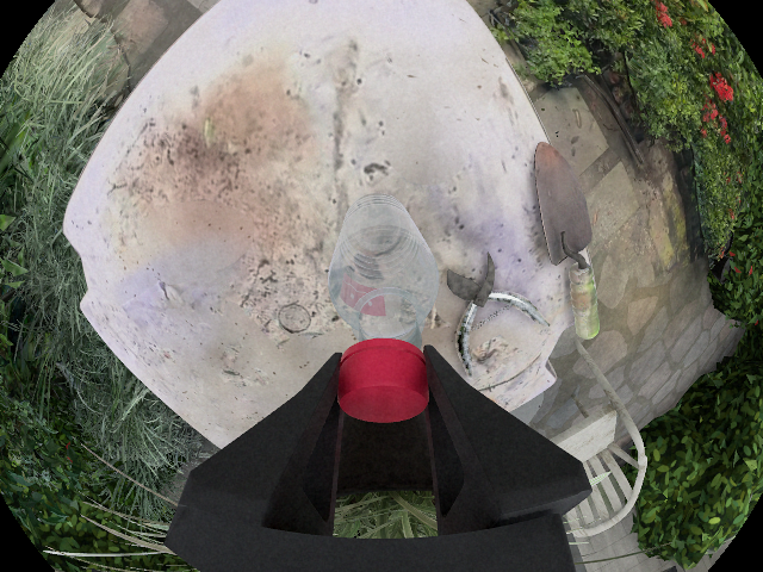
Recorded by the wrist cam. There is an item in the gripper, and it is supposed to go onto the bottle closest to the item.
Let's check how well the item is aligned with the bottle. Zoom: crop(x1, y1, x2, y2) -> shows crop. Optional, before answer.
crop(300, 290, 430, 420)
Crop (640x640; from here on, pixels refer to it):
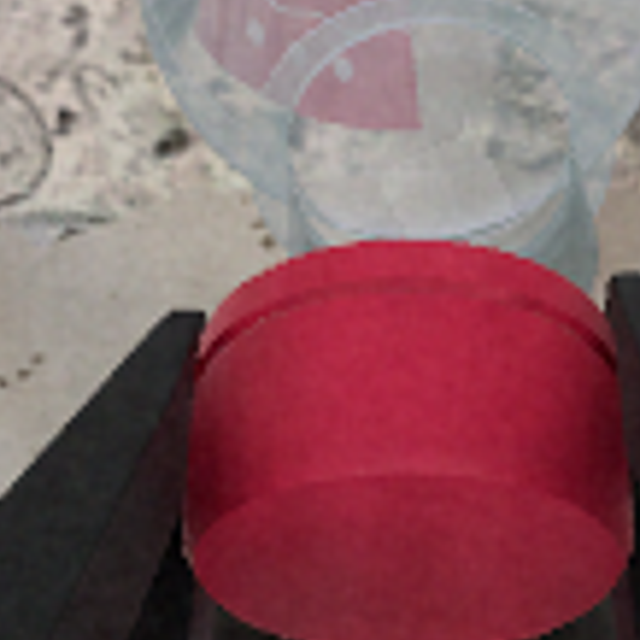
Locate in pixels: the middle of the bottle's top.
[444, 268]
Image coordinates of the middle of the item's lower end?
[408, 367]
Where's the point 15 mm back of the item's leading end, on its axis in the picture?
[407, 541]
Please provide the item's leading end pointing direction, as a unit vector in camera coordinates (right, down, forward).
[0.01, -0.66, 0.75]
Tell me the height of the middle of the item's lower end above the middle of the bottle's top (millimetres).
8.9 mm
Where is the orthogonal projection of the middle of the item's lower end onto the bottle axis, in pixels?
[452, 339]
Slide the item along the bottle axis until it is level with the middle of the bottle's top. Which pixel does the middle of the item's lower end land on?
[403, 295]
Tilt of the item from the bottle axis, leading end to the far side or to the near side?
near side
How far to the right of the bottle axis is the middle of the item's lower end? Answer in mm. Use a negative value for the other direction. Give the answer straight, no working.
-3.5
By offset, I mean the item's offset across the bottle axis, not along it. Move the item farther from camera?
No
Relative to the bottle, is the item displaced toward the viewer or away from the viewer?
Away from the viewer
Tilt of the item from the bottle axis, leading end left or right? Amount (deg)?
right, 4 degrees
